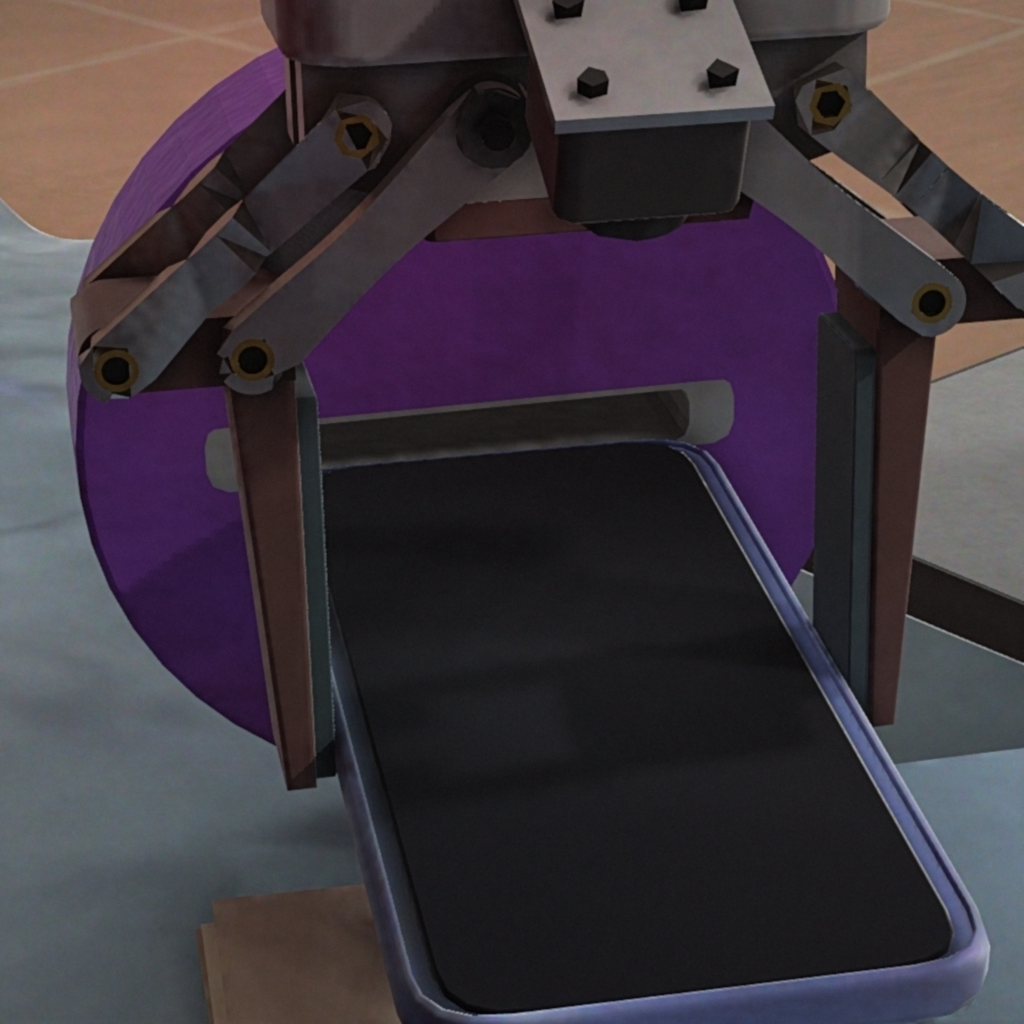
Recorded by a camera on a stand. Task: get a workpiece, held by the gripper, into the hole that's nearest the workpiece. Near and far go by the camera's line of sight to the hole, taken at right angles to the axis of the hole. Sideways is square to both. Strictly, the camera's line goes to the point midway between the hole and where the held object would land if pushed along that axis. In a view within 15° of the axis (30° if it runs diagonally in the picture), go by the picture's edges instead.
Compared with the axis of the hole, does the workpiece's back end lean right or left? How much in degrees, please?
Left, 1°

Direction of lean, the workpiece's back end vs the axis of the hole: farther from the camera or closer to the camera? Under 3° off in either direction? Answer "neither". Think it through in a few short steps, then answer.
If it were straight, the workpiece would be seen about 26° from end-on
It's seen about 28° from end-on
Its back end leans 28 - 26 = 2° farther from the camera, so its leading end points closer to the camera
So: neither

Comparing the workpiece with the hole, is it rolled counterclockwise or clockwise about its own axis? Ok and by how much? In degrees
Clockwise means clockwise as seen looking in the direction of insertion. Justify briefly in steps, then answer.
Across its leading end, its midline runs from x=305, y=487 to x=668, y=454
Matched to the hole, that would run from x=305, y=489 to x=668, y=453
So it's rolled about 1° clockwise
So: Clockwise, 1°

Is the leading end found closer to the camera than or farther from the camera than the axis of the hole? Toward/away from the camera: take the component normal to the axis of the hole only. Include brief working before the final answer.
Leading end at x=488, y=471, hole at x=473, y=435
Gap along the axis ≈ 5.1 mm
Pushed straight in, it lands at x=483, y=459
Its miss has a component of 26.0 px farther from the camera
Scale that way ≈ 5.1 px/mm
Offset = 26.0 / 5.1 = 5.1 mm
So: Farther
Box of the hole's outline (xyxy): [253, 390, 689, 480]
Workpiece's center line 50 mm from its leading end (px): x=544, y=604
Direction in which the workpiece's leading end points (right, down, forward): [-0.19, -0.44, 0.88]
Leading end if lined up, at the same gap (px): x=479, y=446
